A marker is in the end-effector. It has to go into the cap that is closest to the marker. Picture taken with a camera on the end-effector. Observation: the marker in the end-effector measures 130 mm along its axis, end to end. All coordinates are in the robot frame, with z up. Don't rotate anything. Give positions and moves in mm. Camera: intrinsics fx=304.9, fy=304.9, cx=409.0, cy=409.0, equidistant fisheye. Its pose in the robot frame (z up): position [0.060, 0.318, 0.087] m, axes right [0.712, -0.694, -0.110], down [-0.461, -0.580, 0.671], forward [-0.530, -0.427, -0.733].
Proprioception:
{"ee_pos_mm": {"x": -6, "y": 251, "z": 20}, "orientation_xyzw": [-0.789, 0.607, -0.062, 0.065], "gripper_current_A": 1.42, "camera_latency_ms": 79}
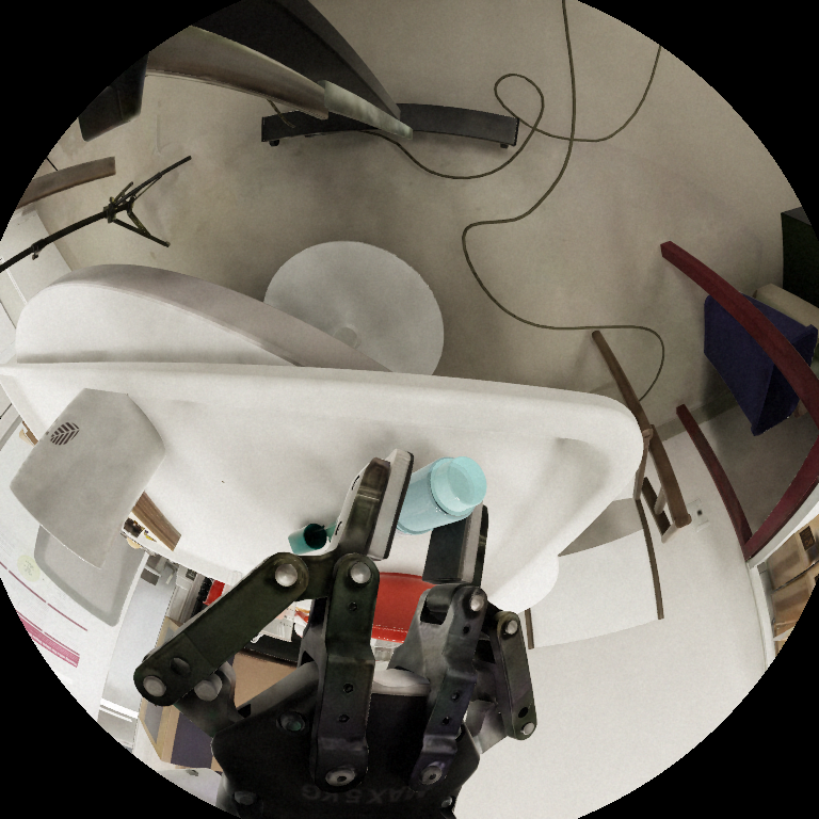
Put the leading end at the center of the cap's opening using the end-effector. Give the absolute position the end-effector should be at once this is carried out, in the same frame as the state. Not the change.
{"x": -16, "y": 259, "z": 24}
